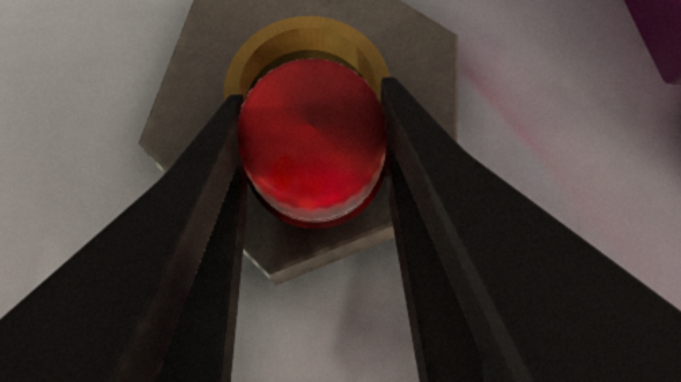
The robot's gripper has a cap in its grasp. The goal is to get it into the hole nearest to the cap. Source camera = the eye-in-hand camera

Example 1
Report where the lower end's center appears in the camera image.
(314,150)

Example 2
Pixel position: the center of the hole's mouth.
(307,85)

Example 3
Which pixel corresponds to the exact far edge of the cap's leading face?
(310,82)

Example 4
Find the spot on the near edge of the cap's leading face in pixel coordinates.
(319,229)

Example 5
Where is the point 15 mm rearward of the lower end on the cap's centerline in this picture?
(313,134)

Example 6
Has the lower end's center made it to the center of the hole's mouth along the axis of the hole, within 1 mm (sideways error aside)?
no

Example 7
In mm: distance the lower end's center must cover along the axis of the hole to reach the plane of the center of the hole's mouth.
7 mm

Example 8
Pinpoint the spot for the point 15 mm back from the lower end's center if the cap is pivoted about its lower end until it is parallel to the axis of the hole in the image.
(313,125)

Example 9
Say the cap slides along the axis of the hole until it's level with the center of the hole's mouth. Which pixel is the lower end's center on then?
(315,161)

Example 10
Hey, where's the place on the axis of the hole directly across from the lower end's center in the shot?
(306,72)

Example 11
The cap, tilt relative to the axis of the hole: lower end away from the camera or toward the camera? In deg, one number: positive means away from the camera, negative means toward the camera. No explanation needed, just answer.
7

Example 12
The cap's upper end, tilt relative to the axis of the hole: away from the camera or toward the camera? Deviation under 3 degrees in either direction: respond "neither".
toward

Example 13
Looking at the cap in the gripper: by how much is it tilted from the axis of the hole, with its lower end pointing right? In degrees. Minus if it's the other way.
1

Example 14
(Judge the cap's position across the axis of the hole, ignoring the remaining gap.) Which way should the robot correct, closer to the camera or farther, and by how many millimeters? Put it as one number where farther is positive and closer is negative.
+20 mm
